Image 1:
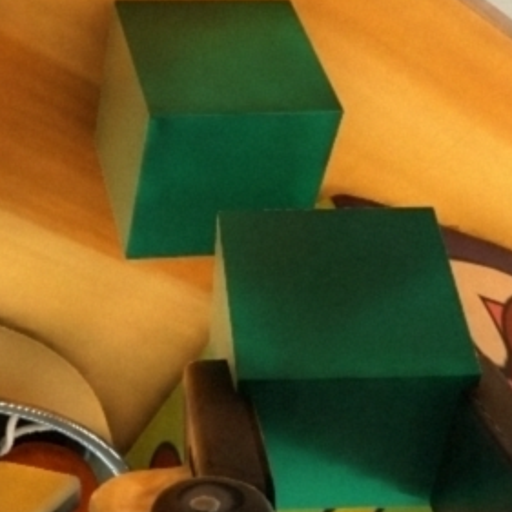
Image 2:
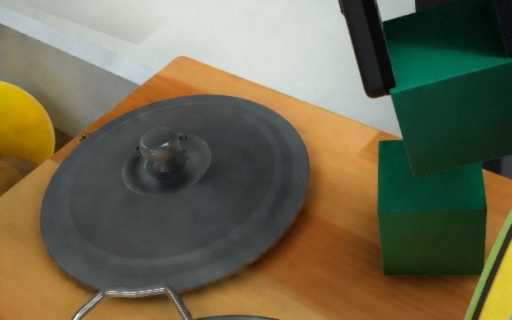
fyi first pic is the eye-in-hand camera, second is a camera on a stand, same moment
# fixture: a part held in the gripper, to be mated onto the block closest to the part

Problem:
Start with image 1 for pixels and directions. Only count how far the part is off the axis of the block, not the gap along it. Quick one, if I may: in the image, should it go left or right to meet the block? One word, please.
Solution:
left

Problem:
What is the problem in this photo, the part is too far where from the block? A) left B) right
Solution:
B

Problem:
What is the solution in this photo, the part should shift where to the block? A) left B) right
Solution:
A

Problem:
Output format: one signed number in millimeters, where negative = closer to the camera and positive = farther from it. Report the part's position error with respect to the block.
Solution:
5

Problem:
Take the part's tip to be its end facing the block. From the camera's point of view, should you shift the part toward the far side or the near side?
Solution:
The near side

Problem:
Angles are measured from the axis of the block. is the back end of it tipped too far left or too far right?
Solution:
left

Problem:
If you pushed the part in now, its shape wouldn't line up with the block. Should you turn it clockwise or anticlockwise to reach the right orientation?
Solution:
Turn it clockwise.

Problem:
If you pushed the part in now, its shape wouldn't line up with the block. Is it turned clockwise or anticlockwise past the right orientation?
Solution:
It's turned anticlockwise past it.
